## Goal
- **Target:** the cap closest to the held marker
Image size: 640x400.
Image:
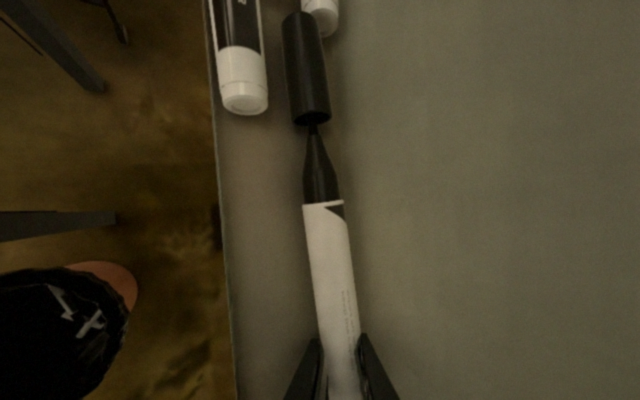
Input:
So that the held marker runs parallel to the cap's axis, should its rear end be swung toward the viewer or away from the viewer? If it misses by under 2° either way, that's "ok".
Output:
ok
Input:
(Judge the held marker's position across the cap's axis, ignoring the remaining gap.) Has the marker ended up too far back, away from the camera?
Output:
No
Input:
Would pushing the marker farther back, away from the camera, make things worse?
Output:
No
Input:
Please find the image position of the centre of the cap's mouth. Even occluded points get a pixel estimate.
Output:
(312, 119)
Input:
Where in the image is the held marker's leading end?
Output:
(311, 119)
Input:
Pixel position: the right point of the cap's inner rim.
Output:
(329, 117)
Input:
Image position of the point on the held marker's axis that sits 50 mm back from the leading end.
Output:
(327, 238)
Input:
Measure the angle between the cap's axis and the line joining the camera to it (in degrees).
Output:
70°
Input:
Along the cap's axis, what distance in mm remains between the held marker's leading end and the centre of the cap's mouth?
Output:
0.8 mm
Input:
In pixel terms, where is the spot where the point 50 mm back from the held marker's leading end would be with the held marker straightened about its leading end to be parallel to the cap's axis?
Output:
(327, 238)
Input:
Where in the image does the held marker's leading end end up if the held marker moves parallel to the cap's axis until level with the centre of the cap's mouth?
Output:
(311, 117)
